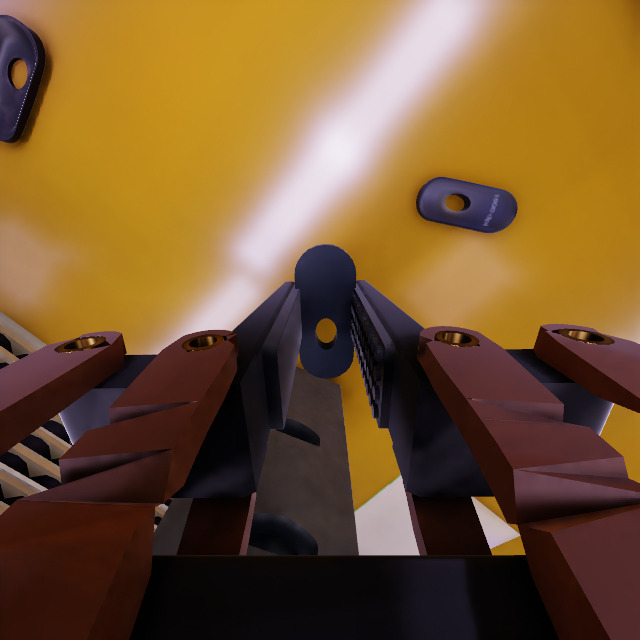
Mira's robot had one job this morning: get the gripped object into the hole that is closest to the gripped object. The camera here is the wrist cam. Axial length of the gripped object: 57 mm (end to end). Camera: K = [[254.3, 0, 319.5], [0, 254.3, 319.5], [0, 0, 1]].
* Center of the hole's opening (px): (295, 428)
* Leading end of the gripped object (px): (326, 375)
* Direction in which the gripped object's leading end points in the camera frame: [0.02, 0.93, 0.36]
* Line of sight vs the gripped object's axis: 56°
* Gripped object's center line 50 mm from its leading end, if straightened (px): (382, 274)
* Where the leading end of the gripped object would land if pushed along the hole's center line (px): (295, 432)
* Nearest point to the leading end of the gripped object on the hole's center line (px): (326, 372)
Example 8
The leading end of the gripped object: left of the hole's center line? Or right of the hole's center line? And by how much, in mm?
Right, 1 mm
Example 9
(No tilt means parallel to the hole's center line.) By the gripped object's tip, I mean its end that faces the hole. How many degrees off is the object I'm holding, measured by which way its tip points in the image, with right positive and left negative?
25°
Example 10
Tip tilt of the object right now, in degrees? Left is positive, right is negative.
-25°
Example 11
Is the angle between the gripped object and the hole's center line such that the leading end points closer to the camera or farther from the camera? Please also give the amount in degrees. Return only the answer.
Farther, 10°
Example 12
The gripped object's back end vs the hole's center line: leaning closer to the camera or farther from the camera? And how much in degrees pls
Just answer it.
Closer, 10°
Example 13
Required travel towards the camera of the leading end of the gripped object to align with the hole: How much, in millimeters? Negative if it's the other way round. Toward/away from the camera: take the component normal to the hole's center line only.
-2
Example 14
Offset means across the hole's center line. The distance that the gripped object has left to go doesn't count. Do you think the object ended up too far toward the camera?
Yes
